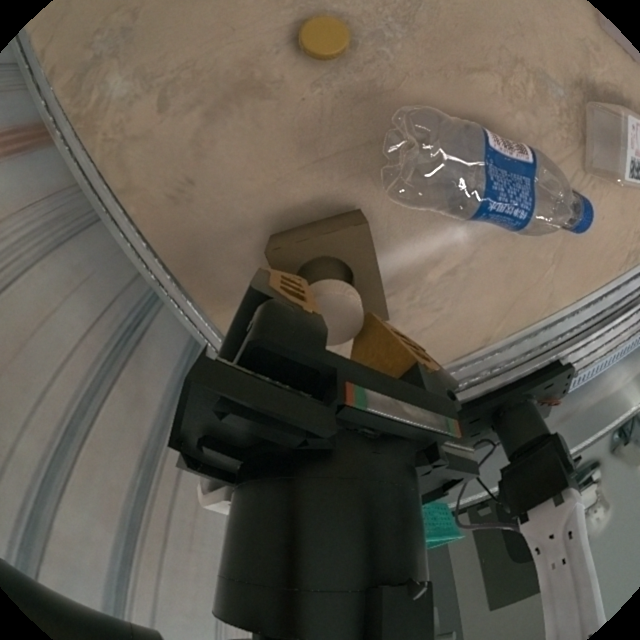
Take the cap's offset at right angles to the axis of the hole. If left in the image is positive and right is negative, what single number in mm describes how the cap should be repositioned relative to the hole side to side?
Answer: +1.5 mm
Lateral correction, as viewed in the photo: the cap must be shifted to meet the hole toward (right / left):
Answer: Left
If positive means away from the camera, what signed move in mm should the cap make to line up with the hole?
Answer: -4.5 mm
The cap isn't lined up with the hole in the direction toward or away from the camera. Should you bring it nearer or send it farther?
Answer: Nearer
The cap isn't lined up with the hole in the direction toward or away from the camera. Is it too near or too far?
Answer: Too far
